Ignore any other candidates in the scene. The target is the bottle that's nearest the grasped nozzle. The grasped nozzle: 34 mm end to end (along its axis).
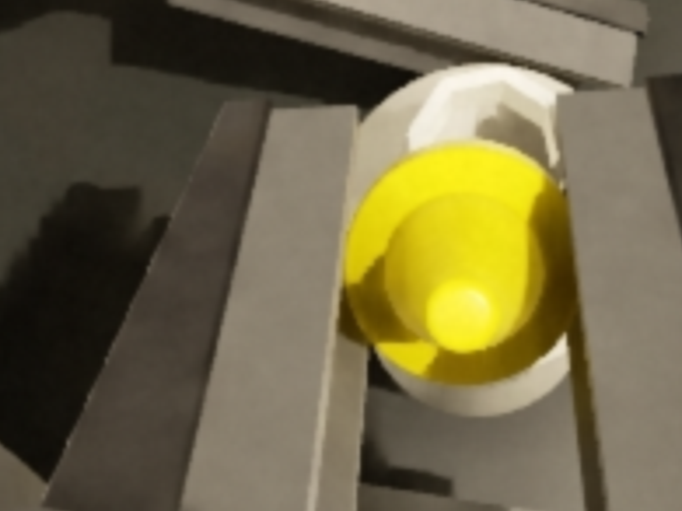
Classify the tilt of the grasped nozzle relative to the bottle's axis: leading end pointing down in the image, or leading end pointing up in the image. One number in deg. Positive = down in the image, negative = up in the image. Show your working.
Leading end at (464, 250)
30 mm back along its center line: (462, 306)
If it were straight, that would be at (466, 187)
The difference has a component of 117.2 px down in the image
At about 13.92 px/mm, that's 117.2 / 13.92 = 8.4 mm
Its top leans asin(8.4 / 30) = 16° that way, so its leading end points up in the image
Final answer: -16
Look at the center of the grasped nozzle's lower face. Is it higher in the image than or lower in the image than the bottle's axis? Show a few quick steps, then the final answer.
Leading end at (464, 250), bottle at (490, 145)
Gap along the axis ≈ 4.5 mm
Pushed straight on, it lands at (463, 257)
Its miss has a component of 111.8 px down in the image
Scale that way ≈ 10.72 px/mm
Offset = 111.8 / 10.72 = 10.4 mm
Final answer: Lower
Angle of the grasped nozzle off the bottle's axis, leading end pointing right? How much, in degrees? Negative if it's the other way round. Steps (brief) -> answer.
Leading end at (464, 250)
30 mm back along its center line: (462, 306)
If it were straight, that would be at (466, 187)
The difference has a component of 5.9 px left
At about 14.16 px/mm, that's 5.9 / 14.16 = 0.4 mm
Its top leans asin(0.4 / 30) = 1° that way, so its leading end points right
Final answer: +1
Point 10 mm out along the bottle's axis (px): (492, 120)
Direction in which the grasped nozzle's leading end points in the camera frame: [0.12, -0.15, 0.98]
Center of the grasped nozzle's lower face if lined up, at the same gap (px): (491, 134)
